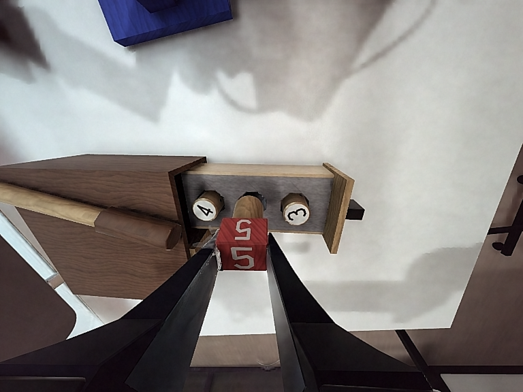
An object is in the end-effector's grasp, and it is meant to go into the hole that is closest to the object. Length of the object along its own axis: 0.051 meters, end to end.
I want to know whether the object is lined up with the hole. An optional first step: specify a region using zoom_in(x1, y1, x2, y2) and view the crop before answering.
zoom_in(150, 150, 300, 300)
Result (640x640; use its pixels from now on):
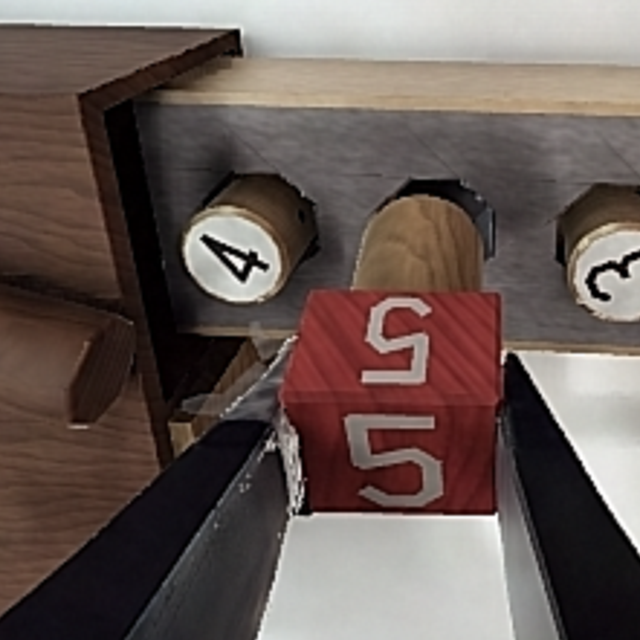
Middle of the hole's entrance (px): [436, 232]
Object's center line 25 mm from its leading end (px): [413, 328]
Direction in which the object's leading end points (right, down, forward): [0.02, -0.60, 0.80]
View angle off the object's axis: 40.4°
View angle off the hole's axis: 27.0°
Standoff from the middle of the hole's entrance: 26 mm
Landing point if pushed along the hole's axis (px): [439, 187]
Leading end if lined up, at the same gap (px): [420, 286]
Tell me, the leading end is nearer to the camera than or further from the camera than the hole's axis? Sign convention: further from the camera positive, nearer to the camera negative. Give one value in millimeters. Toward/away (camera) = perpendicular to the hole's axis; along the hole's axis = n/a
-12
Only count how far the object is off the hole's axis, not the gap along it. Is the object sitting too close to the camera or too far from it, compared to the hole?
Too close
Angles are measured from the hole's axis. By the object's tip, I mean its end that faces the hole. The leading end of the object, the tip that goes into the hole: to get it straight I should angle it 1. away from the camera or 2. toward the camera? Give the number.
1
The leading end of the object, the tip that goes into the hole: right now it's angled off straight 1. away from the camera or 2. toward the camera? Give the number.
2
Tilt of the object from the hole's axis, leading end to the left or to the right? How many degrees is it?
6.8° left
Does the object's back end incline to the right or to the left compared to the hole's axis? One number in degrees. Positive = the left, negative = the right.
-6.8
